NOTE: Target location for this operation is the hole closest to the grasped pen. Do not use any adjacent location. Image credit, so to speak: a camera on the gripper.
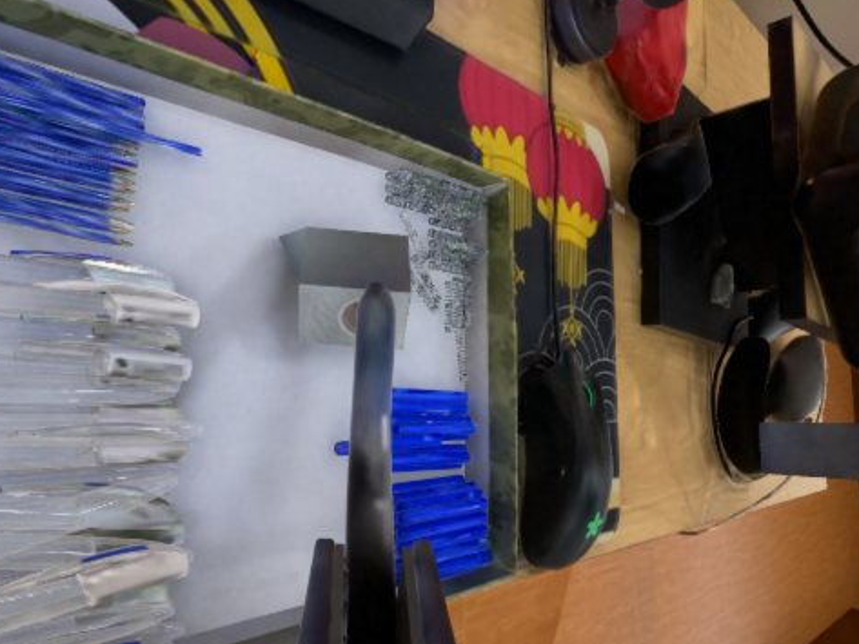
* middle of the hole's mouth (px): [362, 318]
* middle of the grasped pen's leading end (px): [376, 287]
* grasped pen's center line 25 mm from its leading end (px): [374, 343]
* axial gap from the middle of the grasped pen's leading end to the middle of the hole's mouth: 9.4 mm
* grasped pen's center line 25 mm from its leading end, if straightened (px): [375, 335]
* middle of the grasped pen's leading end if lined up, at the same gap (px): [361, 334]
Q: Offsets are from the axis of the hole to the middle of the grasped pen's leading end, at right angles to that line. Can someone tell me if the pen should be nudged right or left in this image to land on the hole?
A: It should be nudged left.
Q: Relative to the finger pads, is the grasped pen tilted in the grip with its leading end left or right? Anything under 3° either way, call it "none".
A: none
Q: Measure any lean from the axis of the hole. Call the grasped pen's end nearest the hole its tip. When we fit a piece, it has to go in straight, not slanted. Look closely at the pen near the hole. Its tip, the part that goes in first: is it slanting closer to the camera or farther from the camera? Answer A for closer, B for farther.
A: A
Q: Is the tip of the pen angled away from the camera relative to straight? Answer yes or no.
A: no
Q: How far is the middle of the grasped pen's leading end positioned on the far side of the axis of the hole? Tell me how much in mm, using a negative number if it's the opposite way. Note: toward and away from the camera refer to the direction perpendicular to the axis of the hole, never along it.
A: -21.3
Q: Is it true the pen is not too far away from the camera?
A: Yes
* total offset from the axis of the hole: 21.7 mm
